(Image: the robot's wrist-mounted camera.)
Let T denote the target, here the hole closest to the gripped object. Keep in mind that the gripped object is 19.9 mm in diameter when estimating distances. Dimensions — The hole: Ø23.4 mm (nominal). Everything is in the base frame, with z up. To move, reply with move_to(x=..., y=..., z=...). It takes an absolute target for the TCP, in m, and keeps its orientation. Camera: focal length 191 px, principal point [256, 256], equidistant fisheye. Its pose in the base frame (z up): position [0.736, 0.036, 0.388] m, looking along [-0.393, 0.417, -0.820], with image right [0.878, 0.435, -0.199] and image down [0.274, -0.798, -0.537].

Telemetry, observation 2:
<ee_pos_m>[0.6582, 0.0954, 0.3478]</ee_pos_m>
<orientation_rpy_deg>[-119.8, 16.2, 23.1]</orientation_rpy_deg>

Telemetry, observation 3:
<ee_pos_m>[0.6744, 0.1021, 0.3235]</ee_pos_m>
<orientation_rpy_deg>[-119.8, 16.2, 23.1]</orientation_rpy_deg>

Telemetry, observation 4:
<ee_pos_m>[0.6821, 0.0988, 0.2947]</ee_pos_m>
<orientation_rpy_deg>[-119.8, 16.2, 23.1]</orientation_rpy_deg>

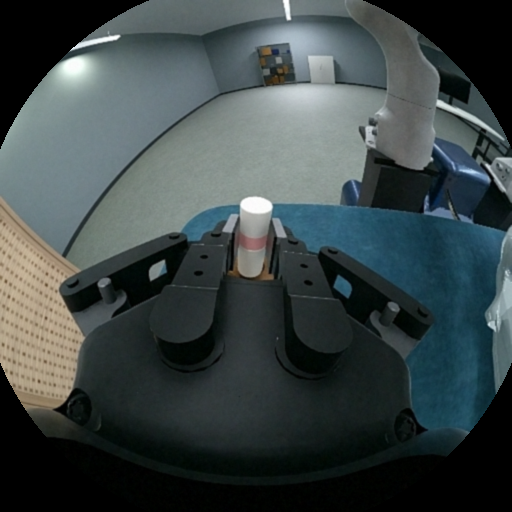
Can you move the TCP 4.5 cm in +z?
move_to(x=0.6821, y=0.0988, z=0.3397)
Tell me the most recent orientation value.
[-119.8, 16.2, 23.1]
